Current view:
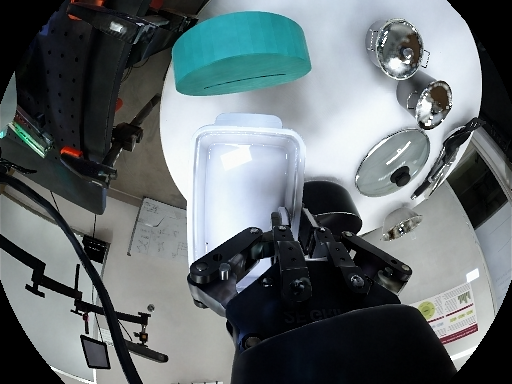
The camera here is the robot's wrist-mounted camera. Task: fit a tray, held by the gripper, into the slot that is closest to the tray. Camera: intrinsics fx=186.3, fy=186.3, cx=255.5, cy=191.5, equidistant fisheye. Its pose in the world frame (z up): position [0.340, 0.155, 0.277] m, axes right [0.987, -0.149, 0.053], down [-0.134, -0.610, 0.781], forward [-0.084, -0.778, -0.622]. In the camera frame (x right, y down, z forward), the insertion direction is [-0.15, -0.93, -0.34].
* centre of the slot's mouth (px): (243, 79)
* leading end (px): (249, 113)
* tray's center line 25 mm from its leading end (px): (246, 141)
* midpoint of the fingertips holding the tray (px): (291, 217)
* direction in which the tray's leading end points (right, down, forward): [0.07, -0.99, -0.10]
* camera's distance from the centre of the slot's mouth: 17.9 cm
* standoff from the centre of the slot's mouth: 33.3 mm
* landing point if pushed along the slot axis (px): (243, 77)

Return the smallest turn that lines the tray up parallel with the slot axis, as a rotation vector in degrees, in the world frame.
[15, 6, 10]

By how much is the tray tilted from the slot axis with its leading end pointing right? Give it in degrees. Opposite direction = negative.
12.7

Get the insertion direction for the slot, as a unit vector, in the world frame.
[0.00, 0.85, -0.52]

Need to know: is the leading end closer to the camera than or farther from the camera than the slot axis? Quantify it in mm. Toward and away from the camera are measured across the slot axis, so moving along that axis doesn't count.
Unclear from this view: probably between 12.0 mm closer and 4.0 mm farther. I'd look again from closer, or from another side.

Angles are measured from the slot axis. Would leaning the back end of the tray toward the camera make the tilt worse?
Yes

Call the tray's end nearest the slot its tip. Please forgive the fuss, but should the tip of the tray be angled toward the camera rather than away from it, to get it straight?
Yes
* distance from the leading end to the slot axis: 9.3 mm
